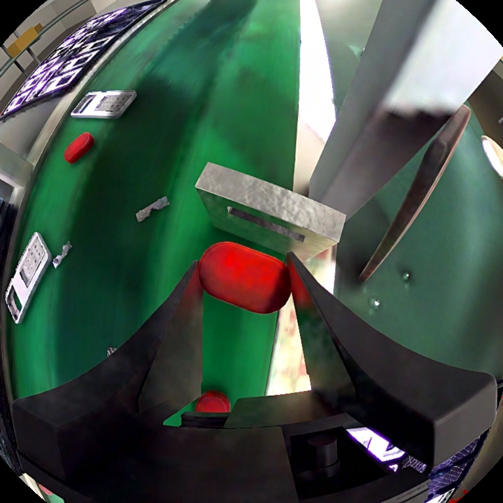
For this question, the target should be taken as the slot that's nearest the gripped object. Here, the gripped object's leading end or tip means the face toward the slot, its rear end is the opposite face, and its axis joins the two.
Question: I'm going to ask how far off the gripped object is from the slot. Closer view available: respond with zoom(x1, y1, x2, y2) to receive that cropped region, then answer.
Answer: zoom(190, 160, 410, 380)
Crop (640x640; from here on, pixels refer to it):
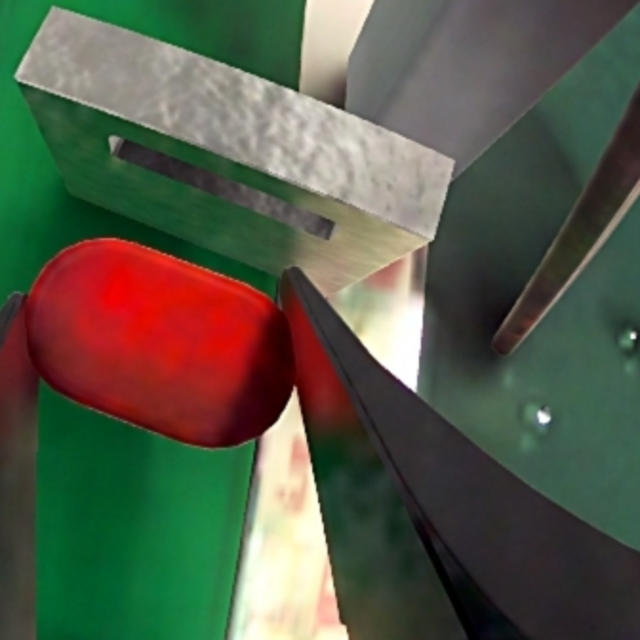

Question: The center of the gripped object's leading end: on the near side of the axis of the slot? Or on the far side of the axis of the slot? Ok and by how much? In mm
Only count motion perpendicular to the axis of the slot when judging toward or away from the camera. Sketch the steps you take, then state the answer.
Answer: Leading end at (189, 266), slot at (222, 188)
Gap along the axis ≈ 23.9 mm
Pushed straight in, it lands at (230, 164)
Its miss has a component of 25.1 px to the near side
Scale that way ≈ 1.43 px/mm
Offset = 25.1 / 1.43 = 17.6 mm
=> Near side, 17.6 mm

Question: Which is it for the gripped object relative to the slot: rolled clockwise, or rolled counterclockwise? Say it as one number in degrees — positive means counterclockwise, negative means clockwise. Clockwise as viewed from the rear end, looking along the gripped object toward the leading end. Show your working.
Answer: Across its leading end, its midline runs from (106, 236) to (272, 297)
Matched to the slot, that would run from (106, 235) to (272, 297)
So it's rolled about 0°
=> 0

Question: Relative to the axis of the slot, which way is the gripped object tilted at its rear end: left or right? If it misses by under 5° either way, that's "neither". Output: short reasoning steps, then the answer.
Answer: Leading end at (189, 266)
30 mm back along its center line: (137, 404)
If it were straight, that would be at (133, 403)
The difference has a component of 3.8 px right
At about 5.01 px/mm, that's 3.8 / 5.01 = 0.8 mm
Its rear end leans asin(0.8 / 30) = 2° that way, so its leading end points left
=> neither

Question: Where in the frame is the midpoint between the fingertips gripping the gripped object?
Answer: (149, 289)

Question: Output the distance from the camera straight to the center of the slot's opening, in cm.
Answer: 15.6 cm

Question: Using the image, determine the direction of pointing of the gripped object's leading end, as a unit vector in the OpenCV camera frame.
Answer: [0.35, -0.92, 0.17]

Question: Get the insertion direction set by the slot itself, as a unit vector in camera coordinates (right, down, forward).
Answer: [0.37, -0.91, 0.17]

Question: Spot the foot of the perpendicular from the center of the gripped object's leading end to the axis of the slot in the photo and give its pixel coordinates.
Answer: (185, 279)

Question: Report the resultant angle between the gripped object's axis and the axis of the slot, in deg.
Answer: 1°
